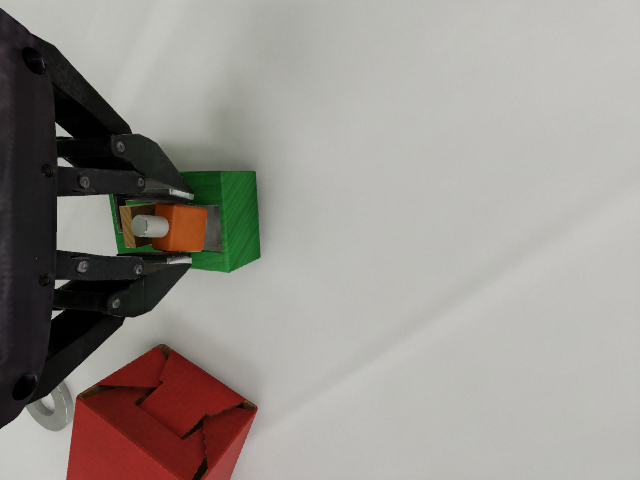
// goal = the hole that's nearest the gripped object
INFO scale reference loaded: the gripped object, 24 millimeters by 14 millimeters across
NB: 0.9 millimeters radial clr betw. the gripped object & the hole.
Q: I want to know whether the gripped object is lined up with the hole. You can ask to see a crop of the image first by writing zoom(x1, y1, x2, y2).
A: zoom(110, 150, 260, 300)
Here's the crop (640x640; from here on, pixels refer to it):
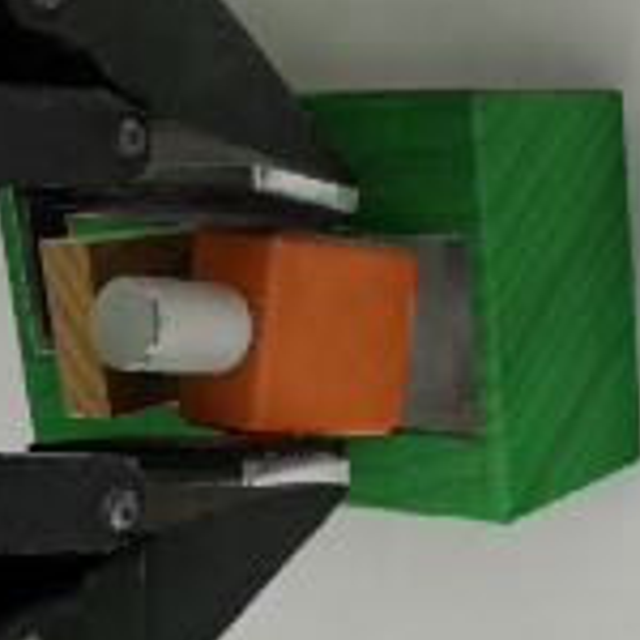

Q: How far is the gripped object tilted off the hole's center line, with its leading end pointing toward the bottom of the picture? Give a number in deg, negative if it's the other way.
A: 12

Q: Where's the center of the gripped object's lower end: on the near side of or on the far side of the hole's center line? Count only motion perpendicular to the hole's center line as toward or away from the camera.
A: Far side

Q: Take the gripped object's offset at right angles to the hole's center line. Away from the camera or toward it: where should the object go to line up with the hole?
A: Toward it

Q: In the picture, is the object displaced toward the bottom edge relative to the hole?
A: No
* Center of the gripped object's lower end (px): (374,335)
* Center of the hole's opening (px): (418,334)
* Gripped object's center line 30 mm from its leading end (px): (172,325)
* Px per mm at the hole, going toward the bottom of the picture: 7.7
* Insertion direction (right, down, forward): [0.34, -0.20, 0.92]
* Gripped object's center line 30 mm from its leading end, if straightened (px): (178,381)
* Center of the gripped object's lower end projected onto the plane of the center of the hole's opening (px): (395,330)
